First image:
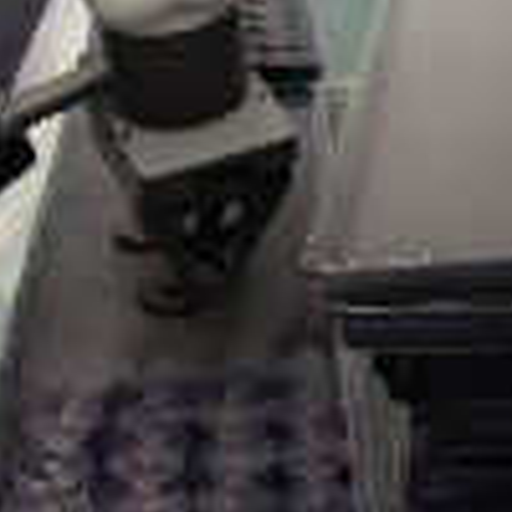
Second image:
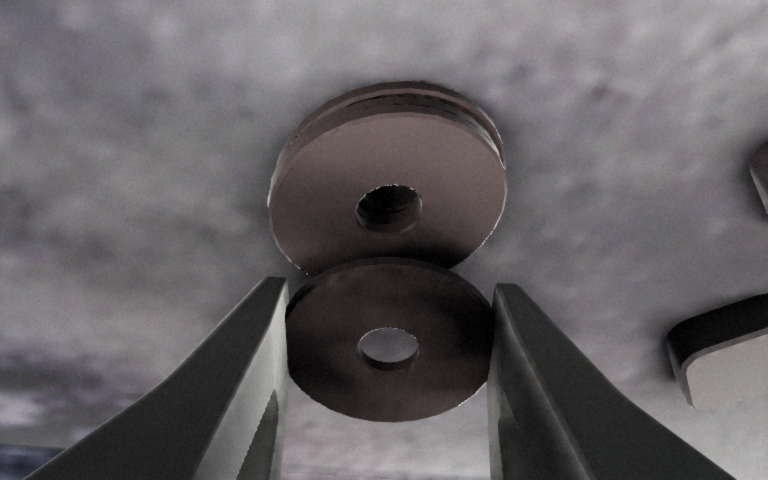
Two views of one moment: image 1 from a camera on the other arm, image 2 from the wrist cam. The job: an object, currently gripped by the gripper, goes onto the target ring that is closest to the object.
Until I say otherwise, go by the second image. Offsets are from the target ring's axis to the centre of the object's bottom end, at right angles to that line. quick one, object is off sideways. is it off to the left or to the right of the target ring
to the left
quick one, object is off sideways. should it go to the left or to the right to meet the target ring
to the right
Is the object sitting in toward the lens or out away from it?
out
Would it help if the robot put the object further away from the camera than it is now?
No
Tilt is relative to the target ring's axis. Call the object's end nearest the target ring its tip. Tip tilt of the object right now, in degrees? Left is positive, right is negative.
-8°
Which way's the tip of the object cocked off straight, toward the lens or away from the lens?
Away
